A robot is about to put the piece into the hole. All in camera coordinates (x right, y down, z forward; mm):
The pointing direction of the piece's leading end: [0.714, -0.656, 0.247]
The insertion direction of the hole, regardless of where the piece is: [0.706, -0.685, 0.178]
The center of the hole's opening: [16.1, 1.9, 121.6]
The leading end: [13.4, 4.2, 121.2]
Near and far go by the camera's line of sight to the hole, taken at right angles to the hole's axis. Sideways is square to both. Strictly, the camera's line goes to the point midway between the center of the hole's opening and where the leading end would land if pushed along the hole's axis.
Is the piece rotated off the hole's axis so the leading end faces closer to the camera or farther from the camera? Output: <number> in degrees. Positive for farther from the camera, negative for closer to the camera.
+4
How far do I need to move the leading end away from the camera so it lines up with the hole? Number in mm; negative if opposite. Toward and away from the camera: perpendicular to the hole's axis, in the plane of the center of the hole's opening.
-0.2
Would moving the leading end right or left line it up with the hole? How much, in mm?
0.2 mm right
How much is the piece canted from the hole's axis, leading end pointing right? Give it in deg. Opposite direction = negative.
+1
